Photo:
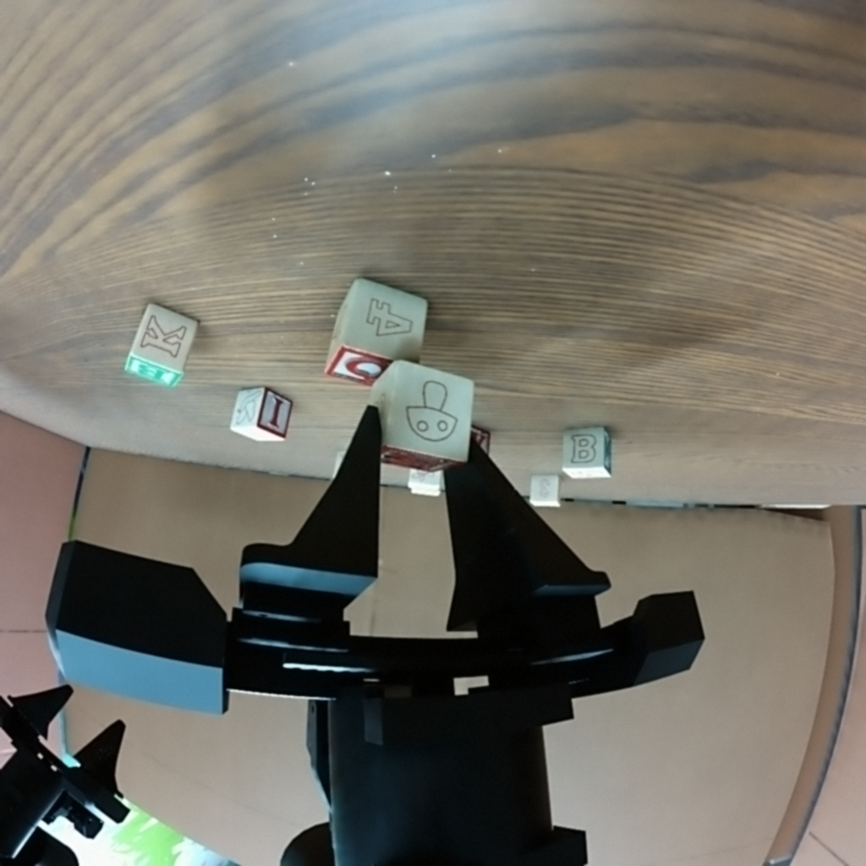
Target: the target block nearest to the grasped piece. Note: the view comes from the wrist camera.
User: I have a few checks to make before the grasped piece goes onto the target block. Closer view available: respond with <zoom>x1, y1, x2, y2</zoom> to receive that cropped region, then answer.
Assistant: <zoom>240, 310, 570, 640</zoom>
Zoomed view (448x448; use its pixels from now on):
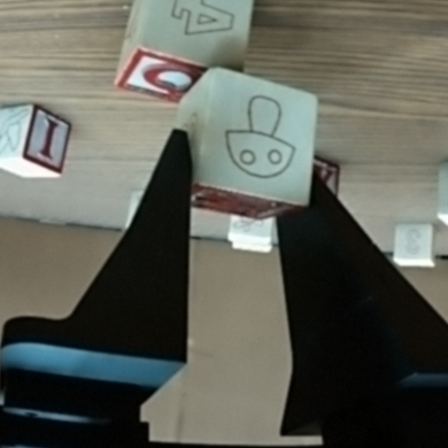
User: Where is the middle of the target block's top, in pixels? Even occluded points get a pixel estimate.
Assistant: (174, 82)
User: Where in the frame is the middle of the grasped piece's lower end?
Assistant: (246, 97)
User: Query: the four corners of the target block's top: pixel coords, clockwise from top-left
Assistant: (136, 47), (245, 78), (206, 111), (112, 87)
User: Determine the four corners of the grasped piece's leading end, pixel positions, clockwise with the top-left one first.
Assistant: (212, 63), (320, 94), (272, 124), (178, 100)
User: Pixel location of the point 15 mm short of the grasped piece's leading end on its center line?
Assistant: (239, 149)
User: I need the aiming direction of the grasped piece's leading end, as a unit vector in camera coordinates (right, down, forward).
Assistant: [0.11, -0.96, 0.26]
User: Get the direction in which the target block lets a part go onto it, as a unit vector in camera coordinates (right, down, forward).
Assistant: [0.11, -0.95, 0.28]
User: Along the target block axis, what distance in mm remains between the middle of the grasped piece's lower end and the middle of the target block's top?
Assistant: 3.1 mm
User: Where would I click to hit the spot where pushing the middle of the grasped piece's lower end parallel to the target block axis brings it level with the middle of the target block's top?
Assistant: (247, 87)
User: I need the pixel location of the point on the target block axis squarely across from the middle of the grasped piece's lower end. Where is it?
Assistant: (172, 92)
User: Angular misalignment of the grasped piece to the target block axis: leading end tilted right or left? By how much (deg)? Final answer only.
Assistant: 0°
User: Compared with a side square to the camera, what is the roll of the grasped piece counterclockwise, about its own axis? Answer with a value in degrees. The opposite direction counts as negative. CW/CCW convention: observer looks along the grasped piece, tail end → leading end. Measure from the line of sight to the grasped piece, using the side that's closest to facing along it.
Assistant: -20
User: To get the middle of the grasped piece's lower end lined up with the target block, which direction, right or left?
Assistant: Left
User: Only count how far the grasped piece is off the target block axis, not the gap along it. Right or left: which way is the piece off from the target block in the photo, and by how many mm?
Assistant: Right, 20.1 mm
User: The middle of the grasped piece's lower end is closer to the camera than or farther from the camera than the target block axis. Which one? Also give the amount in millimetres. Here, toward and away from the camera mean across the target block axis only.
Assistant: 4.7 mm closer
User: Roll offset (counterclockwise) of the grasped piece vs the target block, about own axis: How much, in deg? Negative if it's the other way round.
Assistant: +1
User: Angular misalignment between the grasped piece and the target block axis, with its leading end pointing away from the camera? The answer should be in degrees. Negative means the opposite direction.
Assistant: -1
